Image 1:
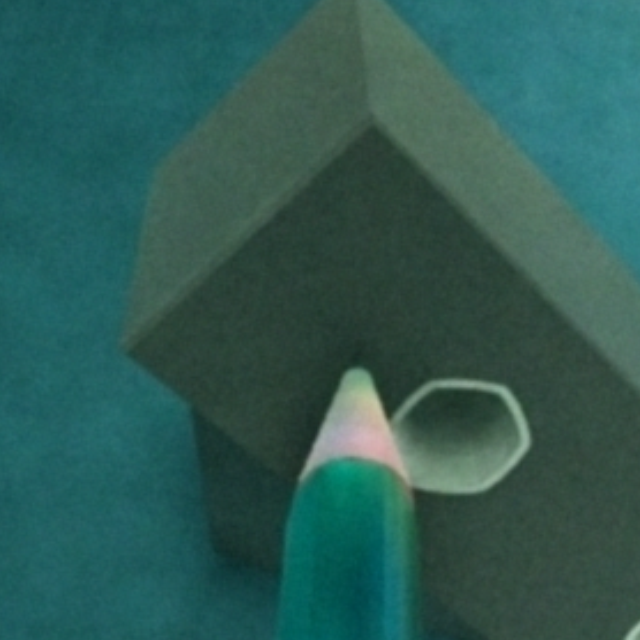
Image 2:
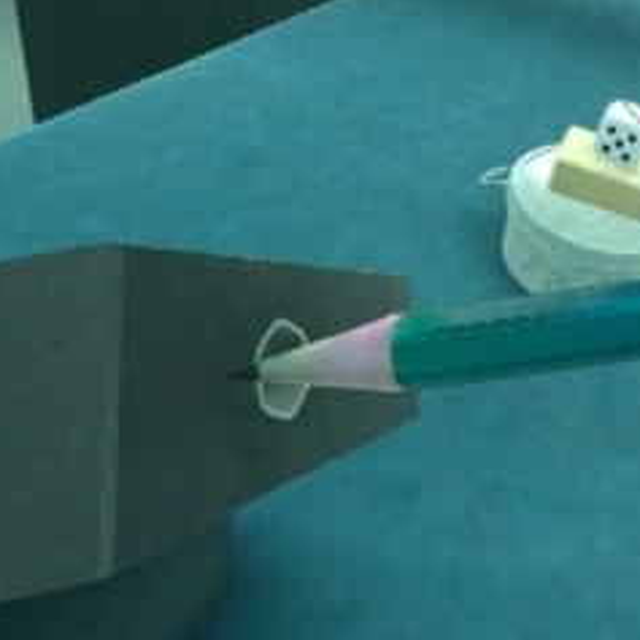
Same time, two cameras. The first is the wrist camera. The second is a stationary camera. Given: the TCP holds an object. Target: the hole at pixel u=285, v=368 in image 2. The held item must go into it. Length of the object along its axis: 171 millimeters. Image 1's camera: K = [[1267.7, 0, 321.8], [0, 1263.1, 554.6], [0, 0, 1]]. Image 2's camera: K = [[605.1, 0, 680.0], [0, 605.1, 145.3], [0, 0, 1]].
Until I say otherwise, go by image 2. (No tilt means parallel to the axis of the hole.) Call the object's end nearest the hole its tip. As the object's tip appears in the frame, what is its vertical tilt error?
Tip tilted up

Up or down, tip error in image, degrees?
Up 3.3°

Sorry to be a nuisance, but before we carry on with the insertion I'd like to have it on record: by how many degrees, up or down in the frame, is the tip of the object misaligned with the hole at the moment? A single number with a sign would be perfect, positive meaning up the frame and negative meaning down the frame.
+3.3°

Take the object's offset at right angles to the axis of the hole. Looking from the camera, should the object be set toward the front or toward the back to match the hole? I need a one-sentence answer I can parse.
It should be set toward the back.
